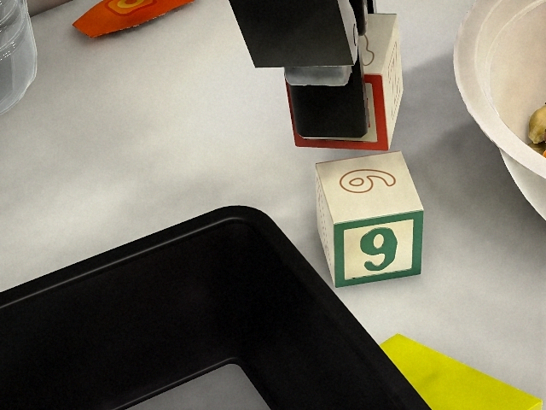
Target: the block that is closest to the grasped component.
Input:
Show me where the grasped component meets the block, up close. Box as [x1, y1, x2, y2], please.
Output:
[260, 20, 490, 250]
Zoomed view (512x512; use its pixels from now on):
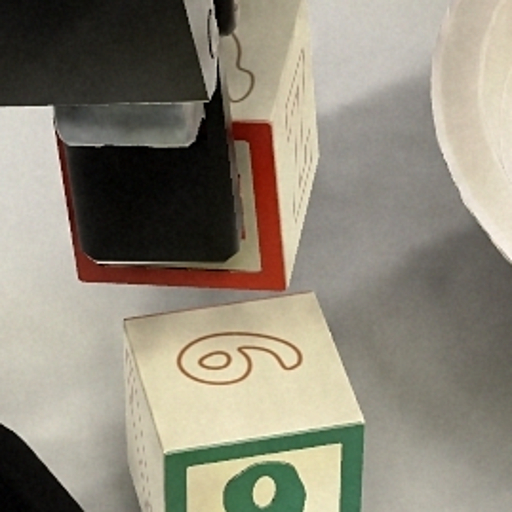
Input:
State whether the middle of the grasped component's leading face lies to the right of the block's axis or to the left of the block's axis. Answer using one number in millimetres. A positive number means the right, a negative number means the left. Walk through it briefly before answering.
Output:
Bottom at (200, 217), block at (240, 368)
Gap along the axis ≈ 24.7 mm
Pushed straight on, it lands at (202, 347)
Its miss has a component of 38.8 px to the left
Scale that way ≈ 6.82 px/mm
Offset = 38.8 / 6.82 = 5.7 mm
Final answer: -5.7
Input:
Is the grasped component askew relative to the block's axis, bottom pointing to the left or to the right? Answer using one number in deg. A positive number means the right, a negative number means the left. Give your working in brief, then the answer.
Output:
Bottom at (200, 217)
10 mm back along its center line: (194, 162)
If it were straight, that would be at (200, 161)
The difference has a component of 5.8 px to the left
At about 7.19 px/mm, that's 5.8 / 7.19 = 0.8 mm
Its upper end leans asin(0.8 / 10) = 5° that way, so its bottom points to the right
Final answer: +5
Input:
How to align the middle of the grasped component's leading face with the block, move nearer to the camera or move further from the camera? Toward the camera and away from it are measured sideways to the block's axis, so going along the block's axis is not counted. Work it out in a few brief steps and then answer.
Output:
Bottom at (200, 217), block at (240, 368)
Gap along the axis ≈ 24.7 mm
Pushed straight on, it lands at (202, 347)
Its miss has a component of 21.1 px further from the camera
Scale that way ≈ 4.5 px/mm
Offset = 21.1 / 4.5 = 4.7 mm
Final answer: Nearer
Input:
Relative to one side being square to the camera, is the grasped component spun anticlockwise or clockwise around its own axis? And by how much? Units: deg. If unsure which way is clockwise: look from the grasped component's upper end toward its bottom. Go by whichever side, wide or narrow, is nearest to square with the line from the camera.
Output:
Clockwise, 14°
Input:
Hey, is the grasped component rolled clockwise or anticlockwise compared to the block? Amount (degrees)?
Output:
Clockwise, 22°
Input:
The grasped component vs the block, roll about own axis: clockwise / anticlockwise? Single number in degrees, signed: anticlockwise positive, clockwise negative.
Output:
-22
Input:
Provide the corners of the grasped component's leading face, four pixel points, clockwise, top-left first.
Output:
(119, 147), (320, 154), (287, 292), (77, 283)
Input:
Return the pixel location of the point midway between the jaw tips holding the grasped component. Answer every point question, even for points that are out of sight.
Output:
(180, 167)
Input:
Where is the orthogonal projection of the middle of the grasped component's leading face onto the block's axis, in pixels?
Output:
(241, 238)
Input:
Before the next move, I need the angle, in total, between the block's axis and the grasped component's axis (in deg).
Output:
5°
